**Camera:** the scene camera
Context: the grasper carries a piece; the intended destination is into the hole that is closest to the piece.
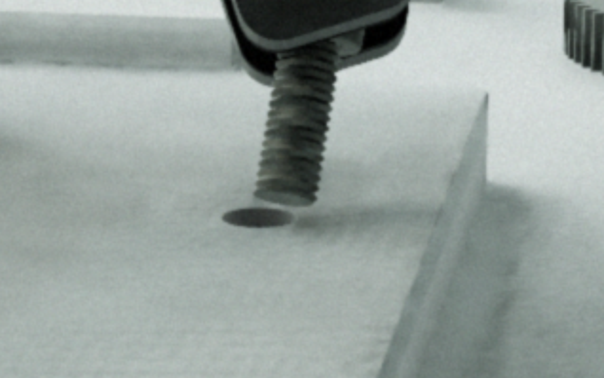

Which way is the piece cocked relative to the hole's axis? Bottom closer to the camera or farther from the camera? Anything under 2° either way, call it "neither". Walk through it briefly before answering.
If it were straight, the piece would be seen about 75° from end-on
It's seen about 101° from end-on
Its top leans 101 - 75 = 26° farther from the camera, so its bottom points closer to the camera
Answer: closer

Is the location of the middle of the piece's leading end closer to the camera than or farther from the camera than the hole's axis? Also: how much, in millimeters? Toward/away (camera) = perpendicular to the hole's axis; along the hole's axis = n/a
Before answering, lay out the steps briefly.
Bottom at (285, 199), hole at (259, 216)
Gap along the axis ≈ 2.6 mm
Pushed straight in, it lands at (285, 219)
Its miss has a component of 2.8 px closer to the camera
Scale that way ≈ 2.18 px/mm
Offset = 2.8 / 2.18 = 1.3 mm
Answer: closer, 1.3 mm
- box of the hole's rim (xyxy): [222, 207, 295, 226]
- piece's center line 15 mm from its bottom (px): (304, 81)
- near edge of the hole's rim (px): (259, 226)
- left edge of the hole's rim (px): (222, 217)
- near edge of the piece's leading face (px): (287, 193)
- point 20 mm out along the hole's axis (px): (258, 57)
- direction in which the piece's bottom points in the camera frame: [-0.16, 0.98, -0.13]
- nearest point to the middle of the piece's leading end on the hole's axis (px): (259, 196)
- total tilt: 28°
